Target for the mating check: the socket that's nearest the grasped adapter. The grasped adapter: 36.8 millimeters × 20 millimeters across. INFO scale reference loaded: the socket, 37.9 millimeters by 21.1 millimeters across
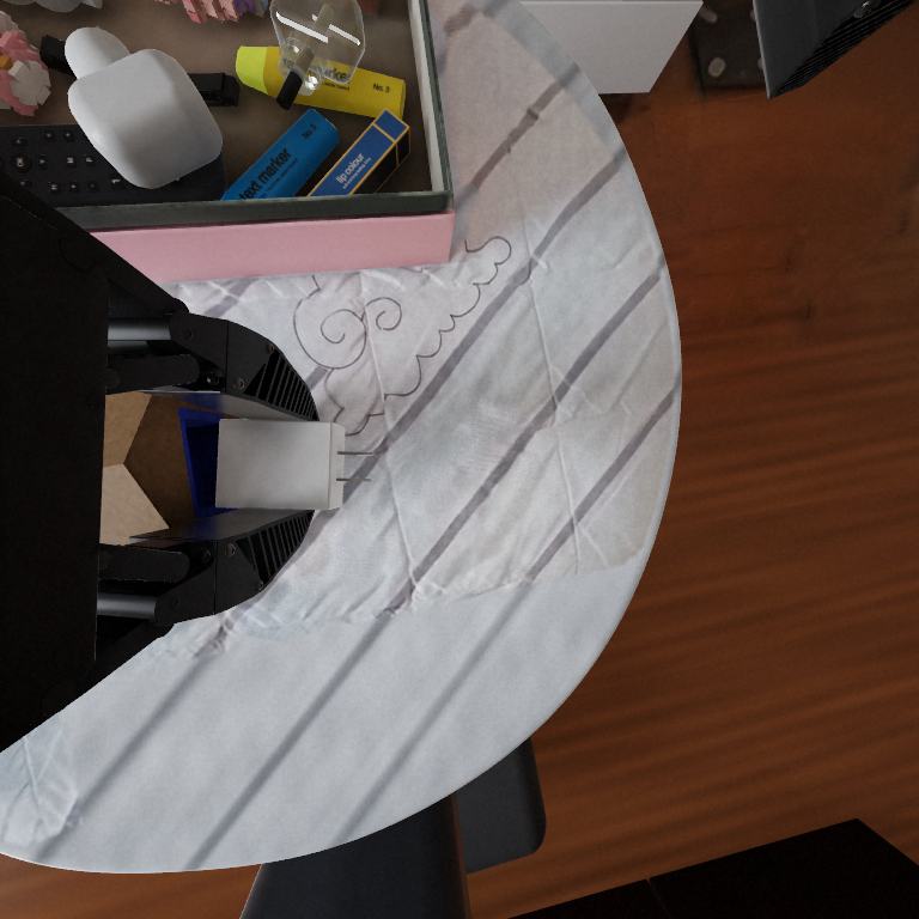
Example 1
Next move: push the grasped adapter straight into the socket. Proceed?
Not yet. Tilt the grasped adapter's rear end 11.9 degrees toward the top of the picture and 6.3 degrees toward the viewer, pivoting on its leading end. Move the grasped adapter 1.9 mm toward the top of the picture. Then guide it straight in.
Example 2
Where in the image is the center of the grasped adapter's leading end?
(229, 463)
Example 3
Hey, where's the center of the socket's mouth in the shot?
(210, 462)
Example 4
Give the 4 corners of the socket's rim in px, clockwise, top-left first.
(183, 417), (220, 422), (233, 503), (197, 508)
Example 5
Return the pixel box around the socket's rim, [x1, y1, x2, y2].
[183, 417, 233, 508]
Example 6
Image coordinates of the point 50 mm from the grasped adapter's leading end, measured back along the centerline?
(344, 466)
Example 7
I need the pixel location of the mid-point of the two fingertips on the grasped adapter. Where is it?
(291, 464)
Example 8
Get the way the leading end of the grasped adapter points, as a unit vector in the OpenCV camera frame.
[-1.00, -0.02, -0.02]
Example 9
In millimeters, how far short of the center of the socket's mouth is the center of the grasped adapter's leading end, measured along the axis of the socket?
8.8 mm
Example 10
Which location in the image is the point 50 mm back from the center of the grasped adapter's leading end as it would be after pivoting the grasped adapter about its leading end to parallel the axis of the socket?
(337, 443)
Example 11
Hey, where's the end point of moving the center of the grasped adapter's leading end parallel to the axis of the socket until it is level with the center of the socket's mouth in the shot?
(211, 467)
